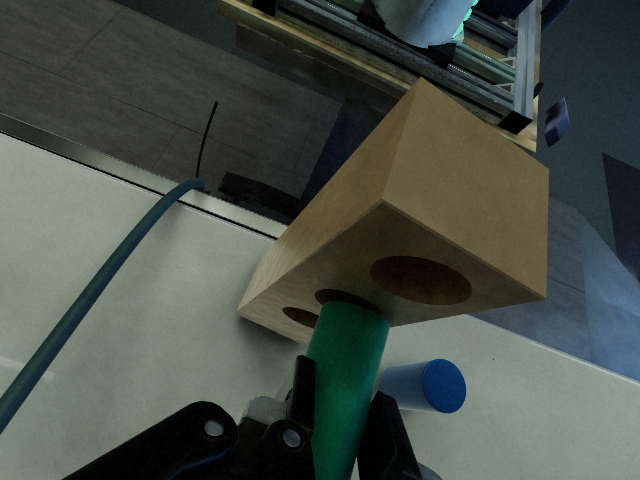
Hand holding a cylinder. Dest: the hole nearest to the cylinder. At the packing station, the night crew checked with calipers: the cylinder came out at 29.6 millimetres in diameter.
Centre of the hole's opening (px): (348, 306)
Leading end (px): (355, 316)
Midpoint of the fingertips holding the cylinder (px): (332, 395)
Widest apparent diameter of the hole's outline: 73 px
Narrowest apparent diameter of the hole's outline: 24 px
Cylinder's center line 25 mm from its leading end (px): (337, 375)
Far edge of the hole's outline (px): (345, 316)
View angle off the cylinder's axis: 72.8°
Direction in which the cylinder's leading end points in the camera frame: [0.34, -0.82, 0.46]
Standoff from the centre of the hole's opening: 2.6 mm
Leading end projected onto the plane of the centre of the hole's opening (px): (357, 310)
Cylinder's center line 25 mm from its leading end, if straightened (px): (337, 375)

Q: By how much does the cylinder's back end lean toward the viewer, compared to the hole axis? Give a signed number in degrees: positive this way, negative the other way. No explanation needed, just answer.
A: -0.6

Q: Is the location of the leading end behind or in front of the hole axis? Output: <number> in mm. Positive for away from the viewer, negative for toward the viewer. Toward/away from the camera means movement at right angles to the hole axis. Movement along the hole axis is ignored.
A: +1.7
